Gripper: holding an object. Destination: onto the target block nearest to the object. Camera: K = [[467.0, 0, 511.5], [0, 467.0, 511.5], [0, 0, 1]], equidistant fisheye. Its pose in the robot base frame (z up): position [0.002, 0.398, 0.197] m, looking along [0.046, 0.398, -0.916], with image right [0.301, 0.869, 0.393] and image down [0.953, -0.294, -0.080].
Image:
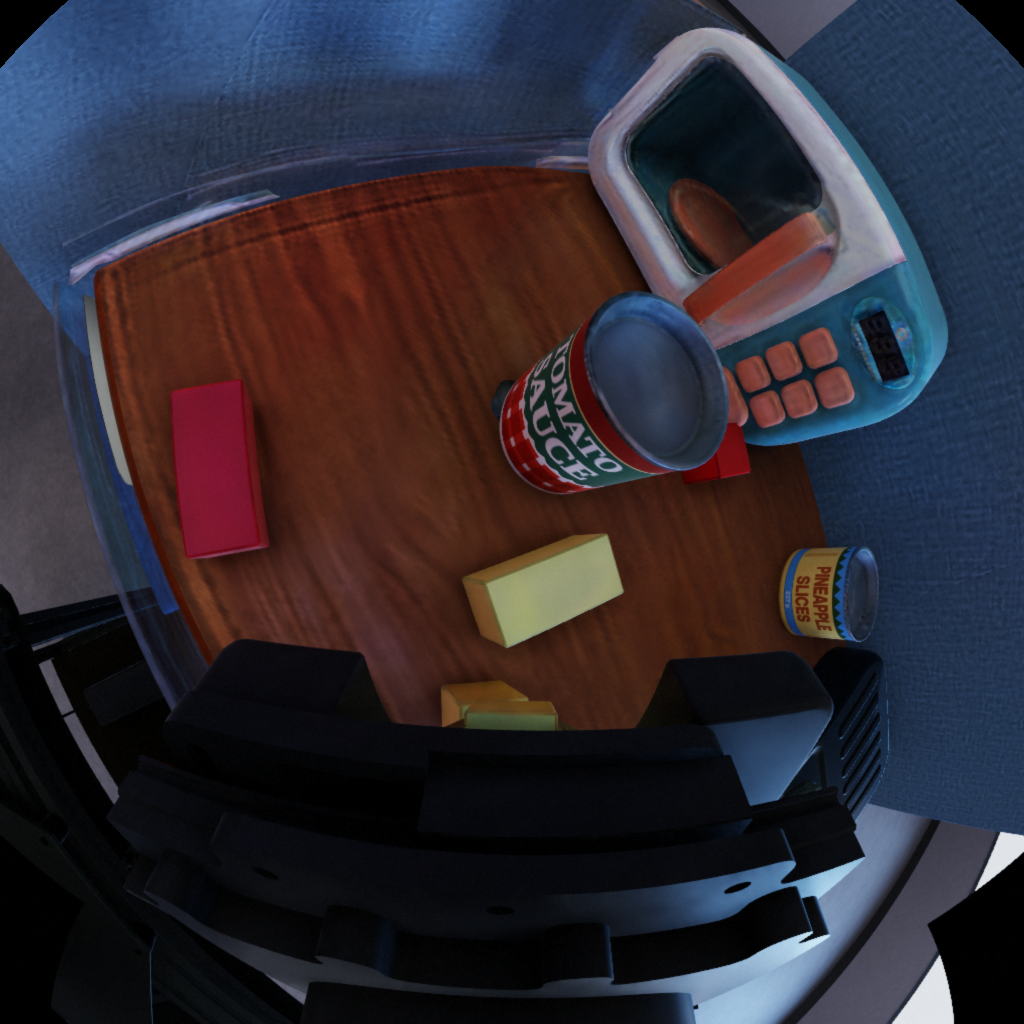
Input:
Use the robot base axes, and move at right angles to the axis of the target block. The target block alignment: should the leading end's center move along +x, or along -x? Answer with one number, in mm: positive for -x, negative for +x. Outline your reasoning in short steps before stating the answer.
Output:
Move right ≈ -0.2 mm, along [0.33, 0.95, 0.00]
Move toward the bottom of the picture ≈ 4.1 mm, along [0.95, -0.33, 0.00]
x: -0.2 × 0.33 + 4.1 × 0.95 = 3.8 mm
Final answer: -3.8
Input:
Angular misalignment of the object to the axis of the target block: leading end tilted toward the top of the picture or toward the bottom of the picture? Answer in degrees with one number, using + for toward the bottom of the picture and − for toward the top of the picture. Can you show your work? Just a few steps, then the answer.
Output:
Leading end at [512, 739]
10 mm back along its center line: [511, 745]
If it were straight, that would be at [523, 748]
The difference has a component of 4.4 px toward the top of the picture
At about 2.52 px/mm, that's 4.4 / 2.52 = 1.7 mm
Its tail end leans asin(1.7 / 10) = 10° that way, so its leading end points toward the bottom of the picture
Final answer: +10
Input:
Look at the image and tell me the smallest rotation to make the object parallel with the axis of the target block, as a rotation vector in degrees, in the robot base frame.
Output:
[-18, 17, 0]
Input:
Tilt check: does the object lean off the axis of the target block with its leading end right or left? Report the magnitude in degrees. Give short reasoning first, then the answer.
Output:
Leading end at [512, 739]
10 mm back along its center line: [511, 745]
If it were straight, that would be at [523, 748]
The difference has a component of 10.4 px left
At about 2.67 px/mm, that's 10.4 / 2.67 = 3.9 mm
Its tail end leans asin(3.9 / 10) = 23° that way, so its leading end points right
Final answer: 23 deg right
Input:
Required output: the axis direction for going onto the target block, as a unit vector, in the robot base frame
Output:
[0.00, 0.00, -1.00]
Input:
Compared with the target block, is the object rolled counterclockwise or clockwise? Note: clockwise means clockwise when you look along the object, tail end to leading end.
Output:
Clockwise
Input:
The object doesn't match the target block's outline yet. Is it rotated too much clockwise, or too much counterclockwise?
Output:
It's rotated too much clockwise.
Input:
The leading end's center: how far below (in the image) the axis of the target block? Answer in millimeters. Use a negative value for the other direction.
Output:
-4.1
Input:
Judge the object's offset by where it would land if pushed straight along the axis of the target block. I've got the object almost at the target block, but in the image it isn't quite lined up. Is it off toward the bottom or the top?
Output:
top
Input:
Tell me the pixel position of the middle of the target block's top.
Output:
[495, 734]
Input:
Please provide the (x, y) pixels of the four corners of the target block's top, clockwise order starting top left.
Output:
[459, 704], [529, 696], [528, 760], [461, 771]
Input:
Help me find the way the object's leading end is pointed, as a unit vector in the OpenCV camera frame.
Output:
[0.00, 0.26, 0.97]
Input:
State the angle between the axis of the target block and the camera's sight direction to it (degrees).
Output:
30
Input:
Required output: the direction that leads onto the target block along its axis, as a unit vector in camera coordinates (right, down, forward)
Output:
[-0.39, 0.08, 0.92]
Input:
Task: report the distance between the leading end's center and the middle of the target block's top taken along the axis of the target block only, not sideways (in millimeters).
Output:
16.3
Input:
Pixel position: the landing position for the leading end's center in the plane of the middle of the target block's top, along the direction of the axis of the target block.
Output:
[495, 724]
